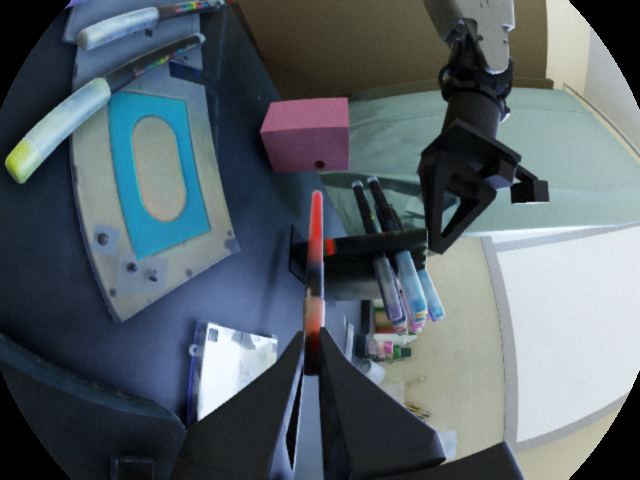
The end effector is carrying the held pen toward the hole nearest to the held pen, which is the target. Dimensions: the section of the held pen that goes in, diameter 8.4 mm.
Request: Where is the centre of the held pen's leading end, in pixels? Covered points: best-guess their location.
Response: (317, 192)
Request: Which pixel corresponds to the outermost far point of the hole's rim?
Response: (319, 168)
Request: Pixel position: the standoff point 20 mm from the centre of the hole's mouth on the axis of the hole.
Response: (318, 182)
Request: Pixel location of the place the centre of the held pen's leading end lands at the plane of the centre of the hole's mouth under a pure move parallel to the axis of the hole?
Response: (319, 163)
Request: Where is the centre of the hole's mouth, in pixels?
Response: (319, 164)
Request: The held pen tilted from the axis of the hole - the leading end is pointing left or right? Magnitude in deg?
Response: Left, 1°
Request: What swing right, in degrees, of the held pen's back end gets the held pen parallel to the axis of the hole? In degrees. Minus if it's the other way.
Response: -1
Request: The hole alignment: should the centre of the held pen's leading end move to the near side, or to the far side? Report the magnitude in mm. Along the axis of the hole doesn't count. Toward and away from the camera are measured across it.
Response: Far side, 1.8 mm
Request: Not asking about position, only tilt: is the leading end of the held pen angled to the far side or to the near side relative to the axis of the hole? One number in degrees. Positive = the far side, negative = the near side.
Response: 14
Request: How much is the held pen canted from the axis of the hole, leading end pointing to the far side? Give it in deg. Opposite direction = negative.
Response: 14
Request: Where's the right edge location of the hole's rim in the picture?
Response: (325, 165)
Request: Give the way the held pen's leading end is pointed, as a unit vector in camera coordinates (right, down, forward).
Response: [0.01, -0.76, 0.65]
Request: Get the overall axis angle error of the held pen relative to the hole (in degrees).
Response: 14°
